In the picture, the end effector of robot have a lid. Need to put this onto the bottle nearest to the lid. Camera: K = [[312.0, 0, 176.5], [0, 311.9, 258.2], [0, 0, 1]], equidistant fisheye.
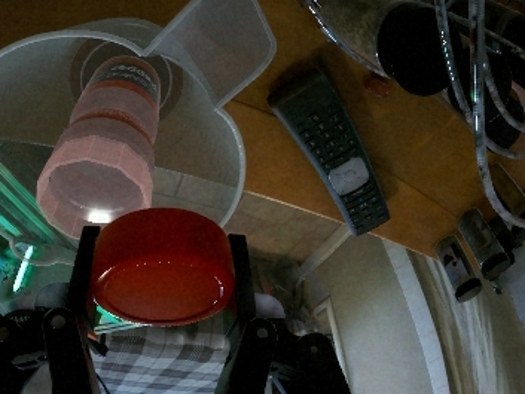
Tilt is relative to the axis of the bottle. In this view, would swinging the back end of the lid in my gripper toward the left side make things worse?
No
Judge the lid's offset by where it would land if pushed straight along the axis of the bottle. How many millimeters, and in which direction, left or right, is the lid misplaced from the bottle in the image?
31.2 mm, right
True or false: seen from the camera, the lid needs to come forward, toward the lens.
True
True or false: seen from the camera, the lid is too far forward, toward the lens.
False
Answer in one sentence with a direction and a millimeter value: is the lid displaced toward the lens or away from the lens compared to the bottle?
It is displaced 7.8 mm away from the lens.
